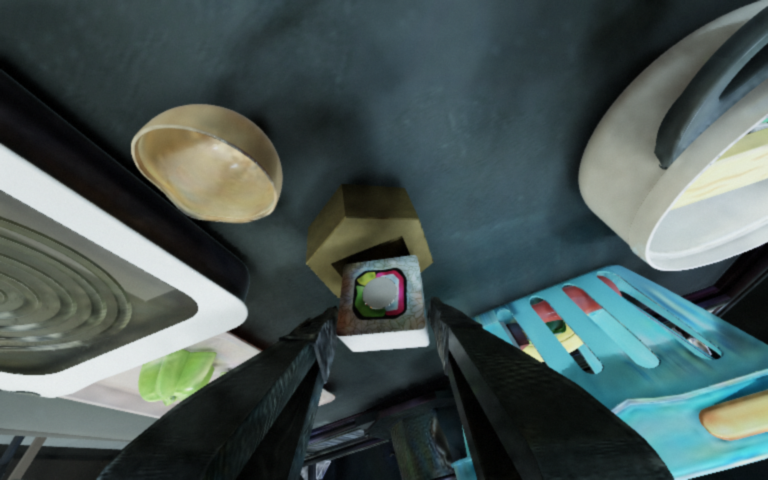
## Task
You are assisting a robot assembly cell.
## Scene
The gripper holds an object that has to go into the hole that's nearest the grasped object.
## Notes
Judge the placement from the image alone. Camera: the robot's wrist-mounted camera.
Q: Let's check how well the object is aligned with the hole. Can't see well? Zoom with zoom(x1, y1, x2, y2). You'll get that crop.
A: zoom(300, 180, 470, 350)
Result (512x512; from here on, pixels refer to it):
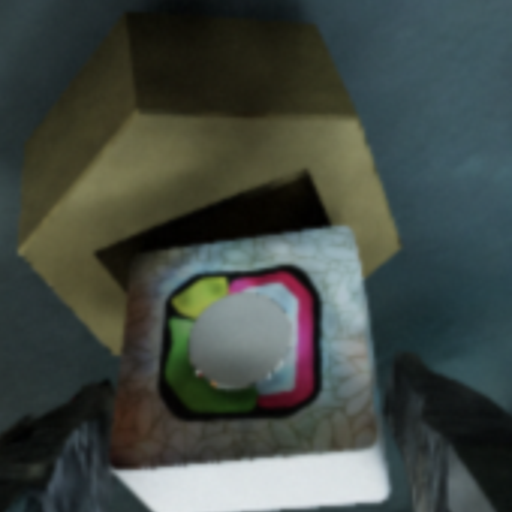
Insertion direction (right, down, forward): [-0.18, -0.67, 0.72]
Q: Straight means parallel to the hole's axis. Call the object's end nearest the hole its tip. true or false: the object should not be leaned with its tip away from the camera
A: false
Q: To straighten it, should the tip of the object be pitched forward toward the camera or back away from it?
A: The tip should be pitched back away from the camera.
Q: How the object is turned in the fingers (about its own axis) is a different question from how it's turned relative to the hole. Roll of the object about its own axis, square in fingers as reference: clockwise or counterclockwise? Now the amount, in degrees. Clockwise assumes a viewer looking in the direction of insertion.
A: 8° counterclockwise
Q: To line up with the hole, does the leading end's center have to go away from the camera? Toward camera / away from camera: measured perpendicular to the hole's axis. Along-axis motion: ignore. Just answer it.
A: No
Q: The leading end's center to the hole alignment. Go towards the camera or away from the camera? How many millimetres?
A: 2.9 mm towards
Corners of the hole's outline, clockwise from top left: [91, 251], [306, 166], [343, 251], [150, 324]
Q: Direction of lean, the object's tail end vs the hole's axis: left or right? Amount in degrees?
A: 11° left
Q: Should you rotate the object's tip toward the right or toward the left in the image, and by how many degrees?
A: Toward the left, 11°
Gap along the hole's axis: 4.1 mm
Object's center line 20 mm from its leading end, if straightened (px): [276, 371]
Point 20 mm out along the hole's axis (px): [242, 345]
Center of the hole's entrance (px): [222, 251]
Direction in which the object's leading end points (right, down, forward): [-0.01, -0.76, 0.65]
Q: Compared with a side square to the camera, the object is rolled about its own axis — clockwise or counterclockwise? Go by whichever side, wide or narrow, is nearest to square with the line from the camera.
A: Counterclockwise
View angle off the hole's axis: 48°
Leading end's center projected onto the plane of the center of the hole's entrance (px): [249, 256]
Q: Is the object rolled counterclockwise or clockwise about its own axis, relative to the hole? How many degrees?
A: 7° clockwise
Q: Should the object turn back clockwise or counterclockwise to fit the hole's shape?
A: counterclockwise
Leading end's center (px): [253, 274]
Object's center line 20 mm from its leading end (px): [254, 381]
